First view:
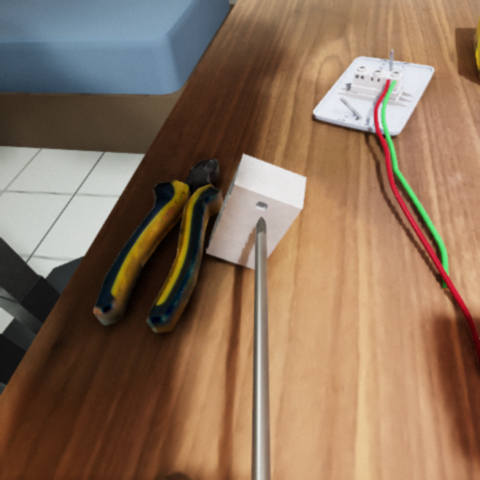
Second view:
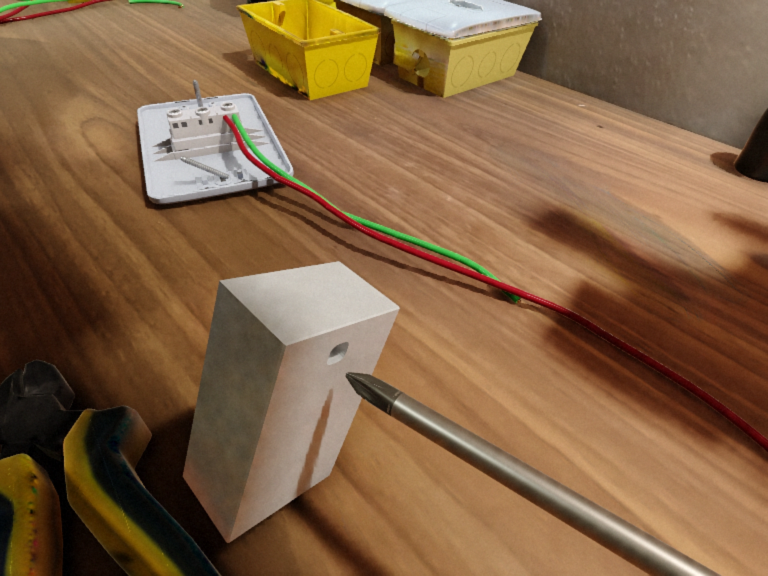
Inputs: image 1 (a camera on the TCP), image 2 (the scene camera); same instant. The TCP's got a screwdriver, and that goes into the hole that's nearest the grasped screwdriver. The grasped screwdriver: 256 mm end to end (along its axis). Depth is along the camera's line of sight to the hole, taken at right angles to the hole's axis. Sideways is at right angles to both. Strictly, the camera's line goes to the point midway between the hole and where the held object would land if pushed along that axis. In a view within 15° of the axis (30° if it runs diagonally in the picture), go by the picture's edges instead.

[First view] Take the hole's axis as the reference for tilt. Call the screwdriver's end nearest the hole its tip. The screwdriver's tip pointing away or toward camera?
away
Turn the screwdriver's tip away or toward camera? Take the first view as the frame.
toward
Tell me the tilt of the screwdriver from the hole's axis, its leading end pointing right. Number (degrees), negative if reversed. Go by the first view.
-8
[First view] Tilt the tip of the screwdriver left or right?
Right
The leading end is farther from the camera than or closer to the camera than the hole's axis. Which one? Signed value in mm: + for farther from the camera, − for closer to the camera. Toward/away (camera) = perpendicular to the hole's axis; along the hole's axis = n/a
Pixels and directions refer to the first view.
+5
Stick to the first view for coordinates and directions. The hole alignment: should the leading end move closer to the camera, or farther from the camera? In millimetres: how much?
5 mm closer
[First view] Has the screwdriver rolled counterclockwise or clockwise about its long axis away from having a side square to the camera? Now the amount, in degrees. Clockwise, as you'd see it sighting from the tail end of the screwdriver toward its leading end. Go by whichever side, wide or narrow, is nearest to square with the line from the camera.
Unclear from this view: probably between 45° clockwise and 10° clockwise. A closer look or another angle would help.
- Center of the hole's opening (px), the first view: [261, 206]
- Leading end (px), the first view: [261, 217]
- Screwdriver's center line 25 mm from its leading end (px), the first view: [260, 251]
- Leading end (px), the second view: [346, 374]
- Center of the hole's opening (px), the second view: [338, 353]
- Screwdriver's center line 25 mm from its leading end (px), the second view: [436, 427]
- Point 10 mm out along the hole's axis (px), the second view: [367, 380]
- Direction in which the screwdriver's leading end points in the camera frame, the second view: [-0.81, -0.37, 0.46]
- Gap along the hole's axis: 3 mm
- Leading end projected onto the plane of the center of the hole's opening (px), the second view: [338, 366]
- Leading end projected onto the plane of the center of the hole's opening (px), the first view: [261, 213]
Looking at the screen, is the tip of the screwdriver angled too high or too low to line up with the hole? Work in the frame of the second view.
Too low
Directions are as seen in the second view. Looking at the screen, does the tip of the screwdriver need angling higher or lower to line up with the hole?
Higher
